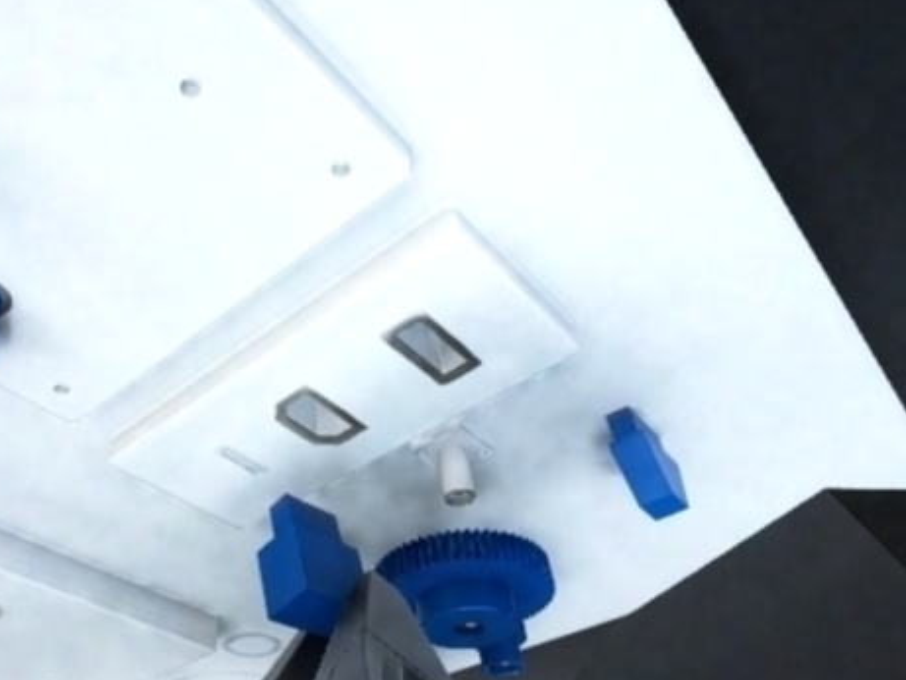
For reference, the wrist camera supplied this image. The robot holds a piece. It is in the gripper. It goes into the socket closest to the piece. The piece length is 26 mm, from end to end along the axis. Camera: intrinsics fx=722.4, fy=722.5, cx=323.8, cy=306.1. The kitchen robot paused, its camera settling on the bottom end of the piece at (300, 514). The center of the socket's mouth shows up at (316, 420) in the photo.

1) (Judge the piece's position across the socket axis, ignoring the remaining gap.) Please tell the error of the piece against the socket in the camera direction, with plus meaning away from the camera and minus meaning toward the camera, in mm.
+7.5 mm
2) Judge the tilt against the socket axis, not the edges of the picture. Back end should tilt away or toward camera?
away
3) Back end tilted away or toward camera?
toward
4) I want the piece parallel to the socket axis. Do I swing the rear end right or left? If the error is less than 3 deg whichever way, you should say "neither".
left
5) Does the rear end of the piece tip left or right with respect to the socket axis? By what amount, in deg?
right, 11 deg
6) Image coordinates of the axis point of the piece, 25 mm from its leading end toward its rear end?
(322, 609)
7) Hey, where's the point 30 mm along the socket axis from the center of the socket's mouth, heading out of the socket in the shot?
(317, 527)
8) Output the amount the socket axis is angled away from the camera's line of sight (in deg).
52 deg
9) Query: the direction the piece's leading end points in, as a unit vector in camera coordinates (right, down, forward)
[-0.21, -0.58, 0.78]
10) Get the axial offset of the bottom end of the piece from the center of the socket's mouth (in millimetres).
22.4 mm
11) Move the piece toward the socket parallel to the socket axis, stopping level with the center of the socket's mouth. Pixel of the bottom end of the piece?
(300, 438)
